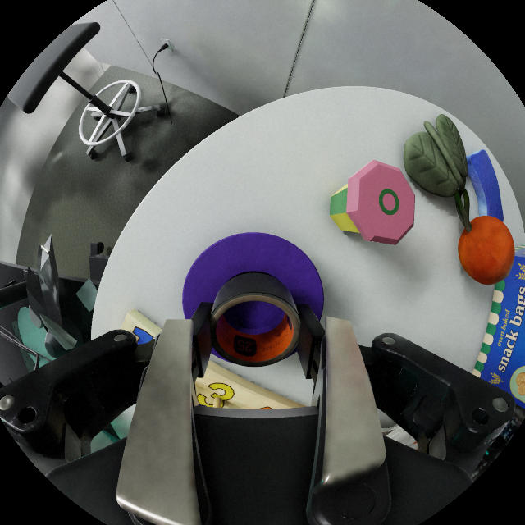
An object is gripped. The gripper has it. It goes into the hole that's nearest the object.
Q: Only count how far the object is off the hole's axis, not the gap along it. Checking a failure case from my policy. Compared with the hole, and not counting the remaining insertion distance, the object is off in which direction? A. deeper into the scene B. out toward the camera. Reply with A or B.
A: B
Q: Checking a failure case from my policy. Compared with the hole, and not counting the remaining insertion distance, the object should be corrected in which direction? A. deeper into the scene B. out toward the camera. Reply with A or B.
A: A
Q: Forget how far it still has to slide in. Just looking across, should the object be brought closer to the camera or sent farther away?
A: farther away
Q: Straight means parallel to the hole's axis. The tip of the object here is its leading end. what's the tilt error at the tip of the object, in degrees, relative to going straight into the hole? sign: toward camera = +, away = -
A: +8.4°
